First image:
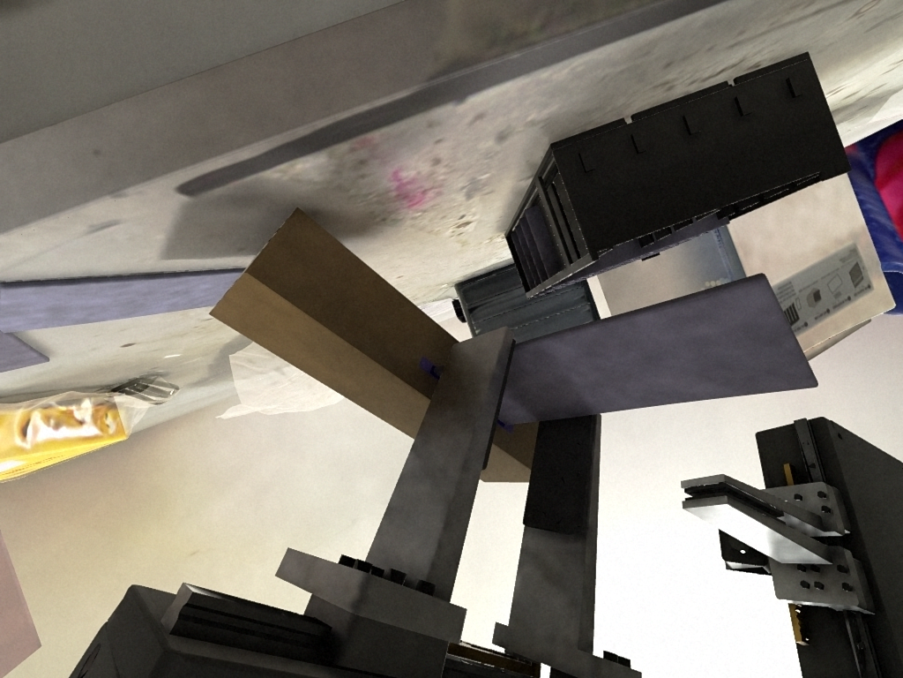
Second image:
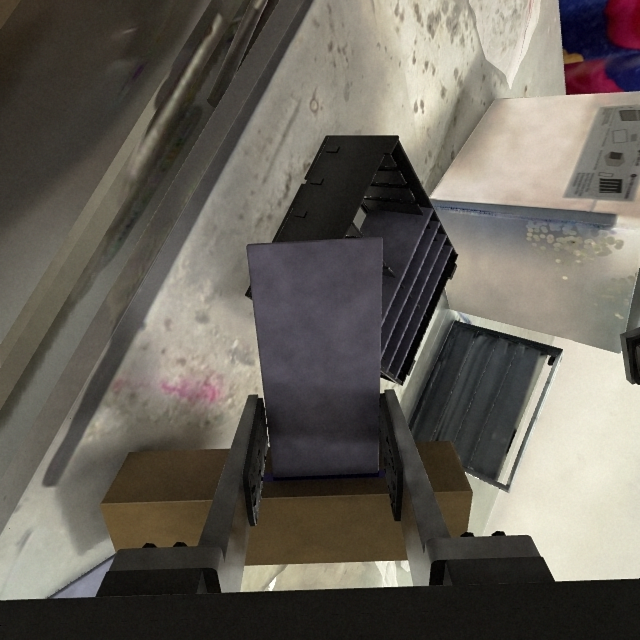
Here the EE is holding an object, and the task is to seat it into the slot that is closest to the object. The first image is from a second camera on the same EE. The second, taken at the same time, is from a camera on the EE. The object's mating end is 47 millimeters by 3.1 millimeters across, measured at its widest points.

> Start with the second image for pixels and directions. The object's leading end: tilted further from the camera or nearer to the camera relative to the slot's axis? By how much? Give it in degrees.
Further, 1°
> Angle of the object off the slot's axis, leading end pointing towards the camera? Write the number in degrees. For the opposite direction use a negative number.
-1
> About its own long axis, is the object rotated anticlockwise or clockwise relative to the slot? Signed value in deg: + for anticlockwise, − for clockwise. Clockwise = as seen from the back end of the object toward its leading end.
1
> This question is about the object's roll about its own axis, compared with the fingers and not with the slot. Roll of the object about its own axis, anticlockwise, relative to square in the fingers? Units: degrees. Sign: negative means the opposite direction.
1
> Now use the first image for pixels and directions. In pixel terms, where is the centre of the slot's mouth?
[470, 398]
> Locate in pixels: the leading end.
[472, 397]
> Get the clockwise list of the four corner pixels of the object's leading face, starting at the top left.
[434, 367], [506, 419], [505, 425], [432, 372]
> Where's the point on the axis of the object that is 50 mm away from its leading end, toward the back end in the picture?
[577, 377]
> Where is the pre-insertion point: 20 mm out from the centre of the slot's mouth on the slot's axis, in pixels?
[507, 390]
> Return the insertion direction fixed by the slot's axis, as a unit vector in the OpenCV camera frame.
[-0.68, 0.25, 0.69]
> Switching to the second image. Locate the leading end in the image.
[325, 474]
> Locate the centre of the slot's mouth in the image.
[325, 475]
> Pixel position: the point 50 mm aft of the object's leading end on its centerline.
[321, 380]
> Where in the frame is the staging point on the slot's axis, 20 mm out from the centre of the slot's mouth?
[324, 440]
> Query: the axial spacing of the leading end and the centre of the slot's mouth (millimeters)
0.8 mm
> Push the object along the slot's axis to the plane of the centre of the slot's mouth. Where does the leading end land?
[325, 475]
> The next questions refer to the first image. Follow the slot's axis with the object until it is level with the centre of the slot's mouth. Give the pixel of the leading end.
[470, 398]
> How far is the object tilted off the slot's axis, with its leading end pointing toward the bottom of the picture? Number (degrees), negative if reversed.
0
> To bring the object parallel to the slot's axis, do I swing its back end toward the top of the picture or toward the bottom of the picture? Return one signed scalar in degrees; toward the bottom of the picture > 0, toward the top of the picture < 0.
0
